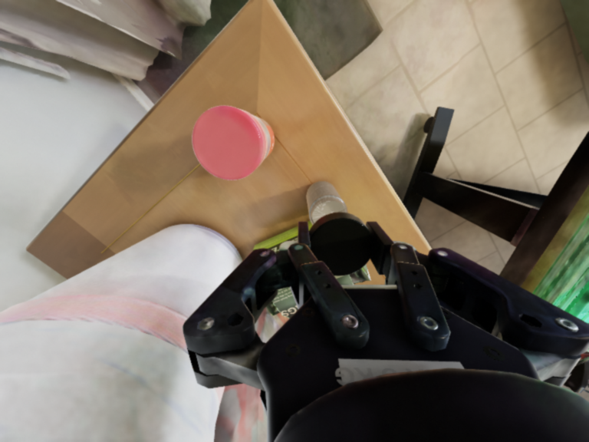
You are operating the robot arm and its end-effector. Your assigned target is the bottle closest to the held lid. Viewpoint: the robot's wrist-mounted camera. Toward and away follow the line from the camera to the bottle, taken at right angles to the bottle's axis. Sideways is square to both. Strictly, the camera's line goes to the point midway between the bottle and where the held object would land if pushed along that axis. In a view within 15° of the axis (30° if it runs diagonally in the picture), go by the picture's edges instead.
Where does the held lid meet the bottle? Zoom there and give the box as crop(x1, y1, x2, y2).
crop(250, 150, 390, 290)
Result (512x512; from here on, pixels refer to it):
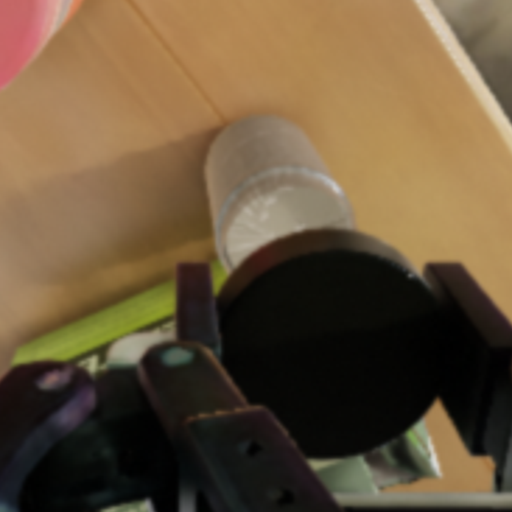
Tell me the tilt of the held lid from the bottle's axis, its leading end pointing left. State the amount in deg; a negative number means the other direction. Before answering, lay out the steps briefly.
Leading end at (320, 332)
10 mm back along its center line: (328, 357)
If it were straight, that would be at (329, 357)
The difference has a component of 0.2 px left
At about 5.34 px/mm, that's 0.2 / 5.34 = 0.0 mm
Its rear end leans asin(0.0 / 10) = 0° that way
So: 0
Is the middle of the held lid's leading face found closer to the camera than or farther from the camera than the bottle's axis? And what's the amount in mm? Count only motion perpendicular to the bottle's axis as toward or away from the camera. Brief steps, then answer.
Leading end at (320, 332), bottle at (286, 237)
Gap along the axis ≈ 83.9 mm
Pushed straight on, it lands at (271, 201)
Its miss has a component of 39.7 px closer to the camera
Scale that way ≈ 3.12 px/mm
Offset = 39.7 / 3.12 = 12.7 mm
So: closer, 12.7 mm
